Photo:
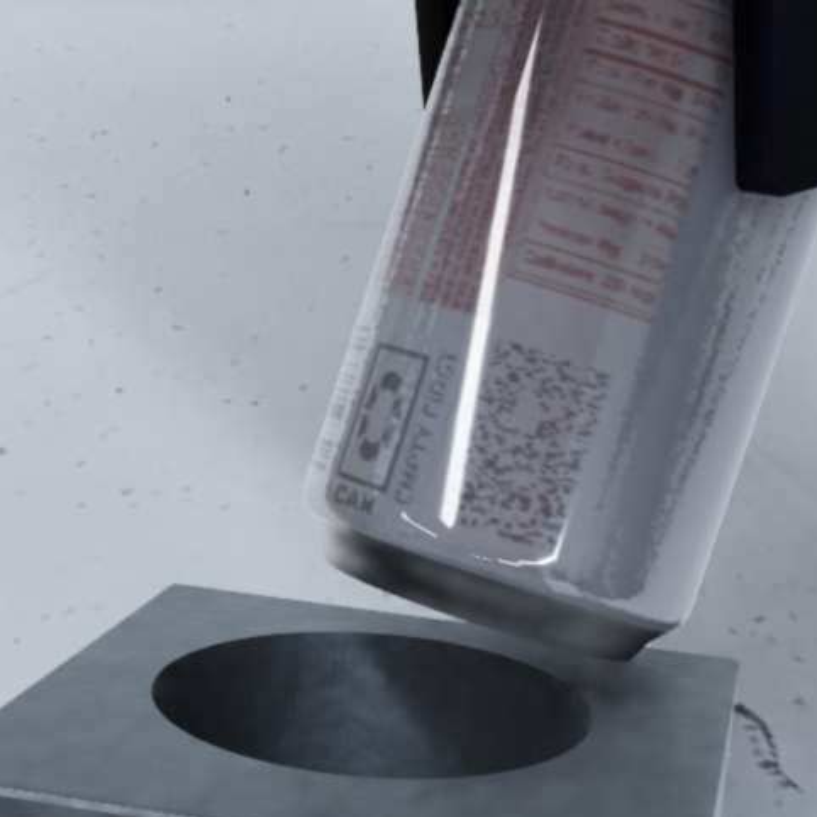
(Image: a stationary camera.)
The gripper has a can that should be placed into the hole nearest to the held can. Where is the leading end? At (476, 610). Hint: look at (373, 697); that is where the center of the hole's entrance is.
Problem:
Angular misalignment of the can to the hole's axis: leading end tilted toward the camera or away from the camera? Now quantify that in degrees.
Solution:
toward, 11°
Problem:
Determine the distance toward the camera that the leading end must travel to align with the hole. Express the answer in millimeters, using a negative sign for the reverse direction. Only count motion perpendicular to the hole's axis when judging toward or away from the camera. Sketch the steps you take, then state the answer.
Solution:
Leading end at (476, 610), hole at (373, 697)
Gap along the axis ≈ 7.5 mm
Pushed straight in, it lands at (472, 660)
Its miss has a component of 44.8 px away from the camera
Scale that way ≈ 2.25 px/mm
Offset = 44.8 / 2.25 = 19.9 mm
=> 19.9
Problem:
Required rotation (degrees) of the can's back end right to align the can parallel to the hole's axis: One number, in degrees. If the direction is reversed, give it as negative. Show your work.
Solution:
Leading end at (476, 610)
50 mm back along its center line: (586, 275)
If it were straight, that would be at (508, 259)
The difference has a component of 82.4 px right
At about 7.19 px/mm, that's 82.4 / 7.19 = 11.5 mm
Its back end leans asin(11.5 / 50) = 13° that way, so its leading end points left
=> -13
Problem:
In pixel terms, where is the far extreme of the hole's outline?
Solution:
(384, 633)
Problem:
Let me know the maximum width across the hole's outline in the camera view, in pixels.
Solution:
441 px
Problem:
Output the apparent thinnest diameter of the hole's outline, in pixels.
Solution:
143 px
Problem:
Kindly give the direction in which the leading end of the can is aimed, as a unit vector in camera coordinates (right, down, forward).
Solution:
[-0.31, 0.95, 0.05]
